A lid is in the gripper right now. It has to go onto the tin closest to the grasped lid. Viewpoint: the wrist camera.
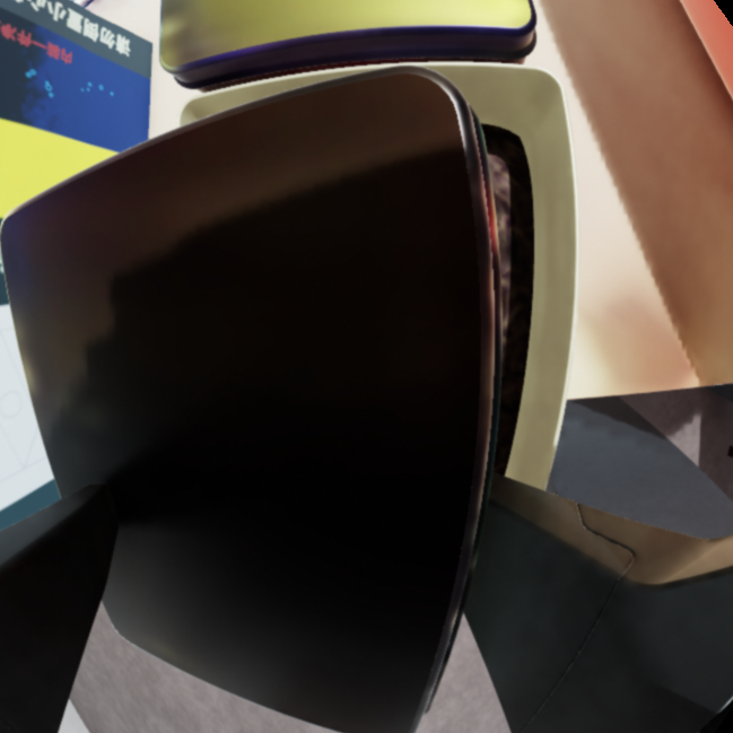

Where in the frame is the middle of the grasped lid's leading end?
(226, 488)
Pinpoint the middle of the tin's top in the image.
(361, 348)
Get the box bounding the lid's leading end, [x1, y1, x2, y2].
[30, 76, 469, 717]
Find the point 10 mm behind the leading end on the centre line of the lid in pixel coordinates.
(196, 515)
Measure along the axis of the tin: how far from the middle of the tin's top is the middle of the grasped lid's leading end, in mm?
Can't tell exactly from nearly end-on: about 19 to 30 mm. A look from the side would help.
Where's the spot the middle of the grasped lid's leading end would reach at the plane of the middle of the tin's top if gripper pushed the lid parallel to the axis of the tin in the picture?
(271, 445)
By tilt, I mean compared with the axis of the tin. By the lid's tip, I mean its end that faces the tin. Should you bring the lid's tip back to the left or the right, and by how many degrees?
The left, 4°
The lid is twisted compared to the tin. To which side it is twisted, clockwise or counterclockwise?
Counterclockwise
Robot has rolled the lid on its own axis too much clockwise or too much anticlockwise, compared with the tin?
anticlockwise
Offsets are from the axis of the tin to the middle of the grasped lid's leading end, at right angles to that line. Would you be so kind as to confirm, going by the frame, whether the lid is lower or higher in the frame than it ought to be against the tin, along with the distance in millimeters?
Lower, 25 mm
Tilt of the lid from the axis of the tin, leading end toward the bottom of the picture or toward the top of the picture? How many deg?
5° up
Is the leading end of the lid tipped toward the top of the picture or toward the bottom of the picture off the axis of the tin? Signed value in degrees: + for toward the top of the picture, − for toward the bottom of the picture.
+5
